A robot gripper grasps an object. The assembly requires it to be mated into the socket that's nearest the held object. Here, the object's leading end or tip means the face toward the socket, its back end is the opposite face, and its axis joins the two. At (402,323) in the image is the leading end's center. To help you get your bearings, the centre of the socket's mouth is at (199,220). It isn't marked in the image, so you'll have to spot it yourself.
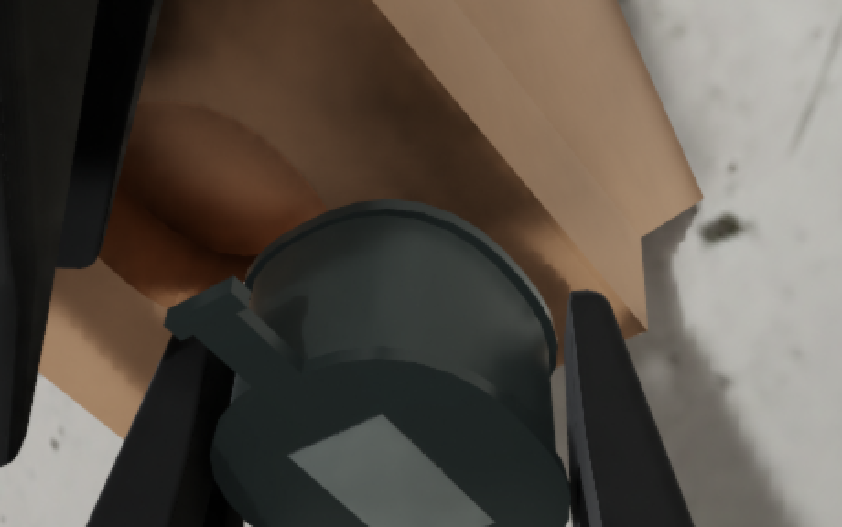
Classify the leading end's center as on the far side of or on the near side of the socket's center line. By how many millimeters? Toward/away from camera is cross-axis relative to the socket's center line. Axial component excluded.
9.4 mm to the near side
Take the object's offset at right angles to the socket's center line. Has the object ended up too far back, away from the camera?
No
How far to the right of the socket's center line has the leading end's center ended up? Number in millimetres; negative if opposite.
23.9
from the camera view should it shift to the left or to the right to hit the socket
to the left
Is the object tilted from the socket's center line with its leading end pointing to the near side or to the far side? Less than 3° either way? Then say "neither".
neither
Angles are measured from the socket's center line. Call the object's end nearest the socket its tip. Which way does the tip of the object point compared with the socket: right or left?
Left
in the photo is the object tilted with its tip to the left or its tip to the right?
left
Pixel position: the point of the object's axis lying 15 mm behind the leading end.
(396,441)
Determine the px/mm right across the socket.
8.8
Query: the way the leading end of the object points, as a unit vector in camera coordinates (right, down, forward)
[-0.02, -0.60, 0.80]
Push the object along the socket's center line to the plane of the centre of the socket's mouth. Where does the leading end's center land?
(418,208)
